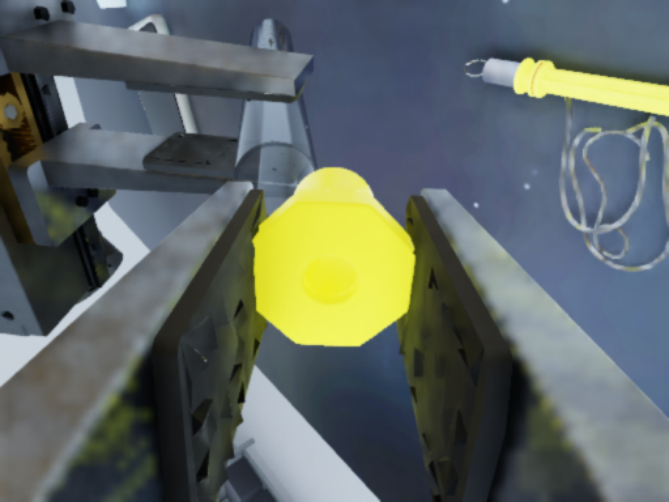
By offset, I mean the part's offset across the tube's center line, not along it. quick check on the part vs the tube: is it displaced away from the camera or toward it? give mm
toward the camera, 0.9 mm
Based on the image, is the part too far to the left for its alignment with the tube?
No
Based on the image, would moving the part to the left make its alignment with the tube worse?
No
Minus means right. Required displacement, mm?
10.8 mm
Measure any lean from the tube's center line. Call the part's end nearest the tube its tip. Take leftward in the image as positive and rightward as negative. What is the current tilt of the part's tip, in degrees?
-7°
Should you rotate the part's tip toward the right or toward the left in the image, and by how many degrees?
Toward the left, 7°
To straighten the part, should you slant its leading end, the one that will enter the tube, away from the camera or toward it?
toward
